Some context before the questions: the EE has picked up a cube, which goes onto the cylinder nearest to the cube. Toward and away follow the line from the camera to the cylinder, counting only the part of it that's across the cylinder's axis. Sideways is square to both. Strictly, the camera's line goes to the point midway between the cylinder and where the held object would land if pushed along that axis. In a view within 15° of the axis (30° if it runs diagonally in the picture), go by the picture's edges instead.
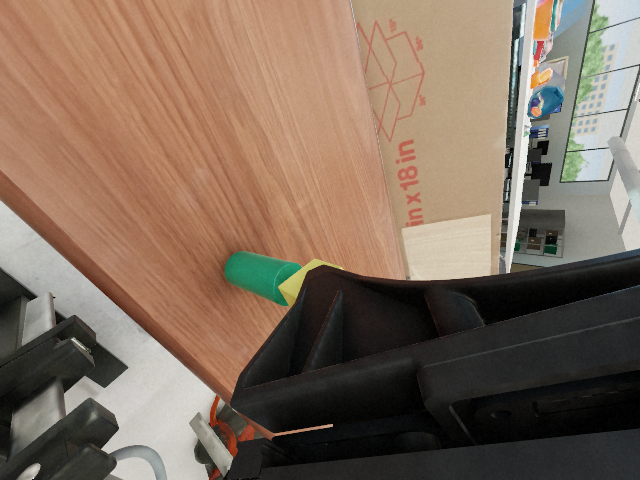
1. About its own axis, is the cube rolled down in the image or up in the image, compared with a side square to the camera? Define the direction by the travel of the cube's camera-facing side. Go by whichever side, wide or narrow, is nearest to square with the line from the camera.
up
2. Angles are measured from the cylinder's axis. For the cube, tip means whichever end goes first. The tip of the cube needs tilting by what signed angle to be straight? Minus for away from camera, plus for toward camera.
+15°
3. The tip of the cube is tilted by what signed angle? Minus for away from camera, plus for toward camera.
-15°
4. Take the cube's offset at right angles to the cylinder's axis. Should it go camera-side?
Yes.
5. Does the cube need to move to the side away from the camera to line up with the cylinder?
No
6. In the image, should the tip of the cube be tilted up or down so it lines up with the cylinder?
down
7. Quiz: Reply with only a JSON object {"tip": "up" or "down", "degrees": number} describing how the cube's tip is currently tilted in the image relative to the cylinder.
{"tip": "up", "degrees": 6}
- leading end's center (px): x=306, y=288
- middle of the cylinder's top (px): x=291, y=284
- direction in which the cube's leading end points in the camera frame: [-0.55, -0.10, 0.83]
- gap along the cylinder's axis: 11 mm
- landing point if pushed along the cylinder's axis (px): x=294, y=284
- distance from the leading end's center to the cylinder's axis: 3 mm
